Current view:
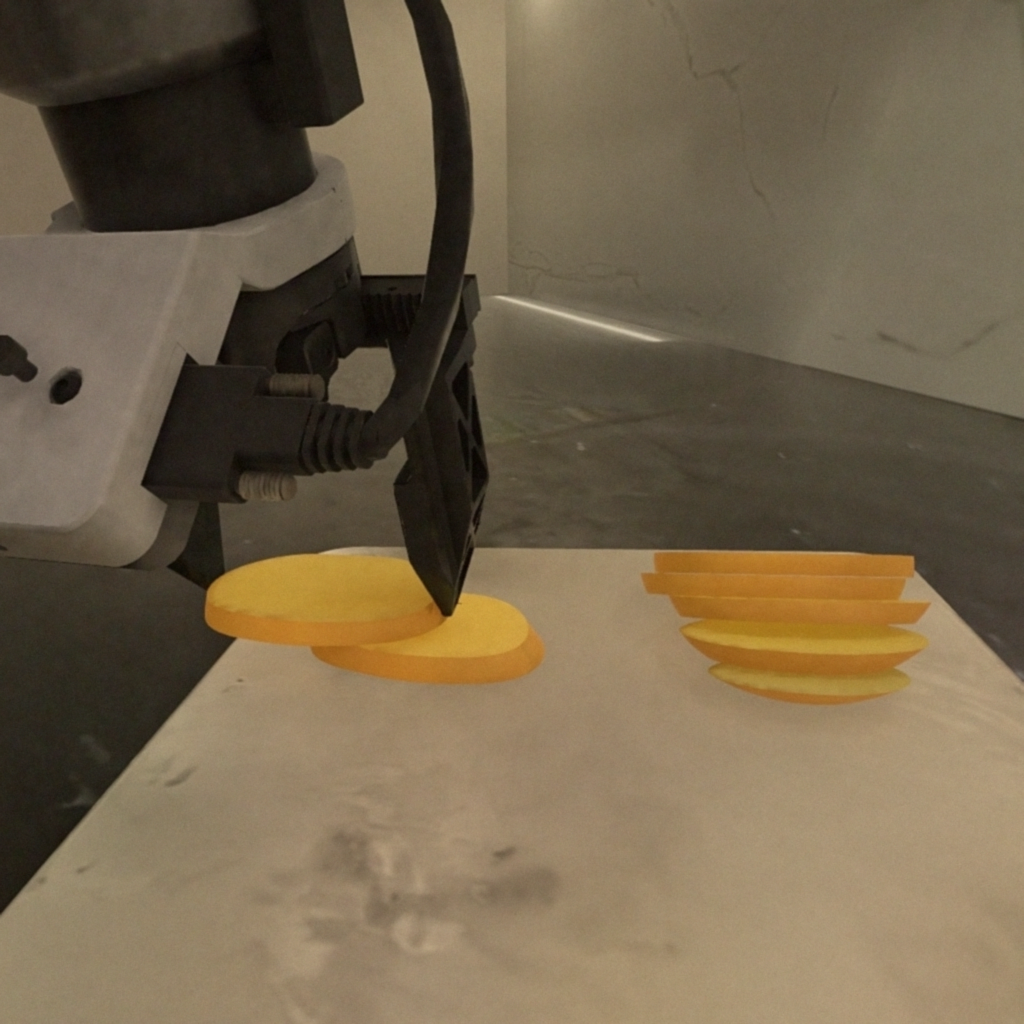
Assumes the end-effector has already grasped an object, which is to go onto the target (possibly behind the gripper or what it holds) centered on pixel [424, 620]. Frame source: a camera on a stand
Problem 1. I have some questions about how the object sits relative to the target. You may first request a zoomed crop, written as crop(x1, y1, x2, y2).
crop(0, 320, 610, 930)
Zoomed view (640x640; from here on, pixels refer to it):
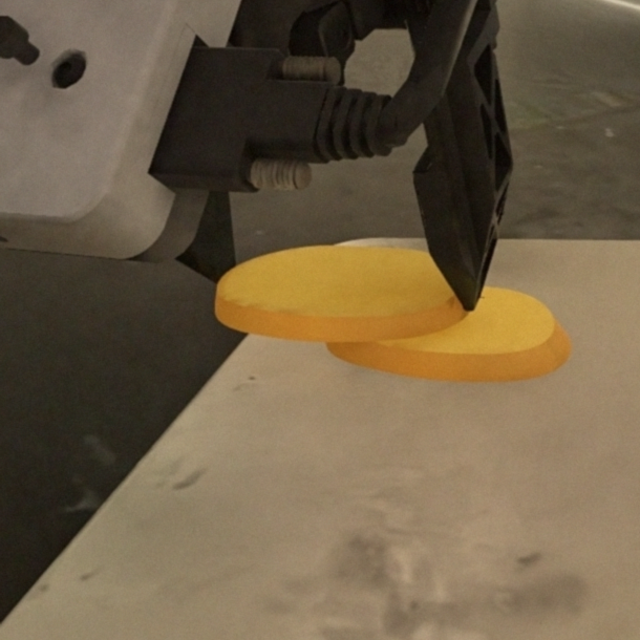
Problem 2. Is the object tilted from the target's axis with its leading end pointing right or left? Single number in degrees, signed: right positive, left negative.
1
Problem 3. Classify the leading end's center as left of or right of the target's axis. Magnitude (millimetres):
left, 26 mm
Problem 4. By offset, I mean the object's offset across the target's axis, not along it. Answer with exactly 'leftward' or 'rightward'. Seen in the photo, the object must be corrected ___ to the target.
rightward
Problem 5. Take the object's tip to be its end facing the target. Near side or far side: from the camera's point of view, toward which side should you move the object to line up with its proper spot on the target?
Near side
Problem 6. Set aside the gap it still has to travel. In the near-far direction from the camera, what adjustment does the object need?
Move it nearer the camera.
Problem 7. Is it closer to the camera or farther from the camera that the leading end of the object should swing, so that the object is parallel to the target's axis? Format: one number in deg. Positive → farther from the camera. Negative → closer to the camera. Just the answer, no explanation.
-1
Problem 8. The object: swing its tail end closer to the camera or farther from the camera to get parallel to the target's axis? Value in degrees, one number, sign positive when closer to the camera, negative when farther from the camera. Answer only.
-1
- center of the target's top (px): [444, 315]
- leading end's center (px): [346, 299]
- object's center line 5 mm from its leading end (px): [344, 282]
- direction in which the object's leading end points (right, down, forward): [0.03, 0.95, 0.31]
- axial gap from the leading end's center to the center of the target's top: 1 mm
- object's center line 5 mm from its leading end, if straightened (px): [345, 282]
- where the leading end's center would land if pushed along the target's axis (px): [346, 303]
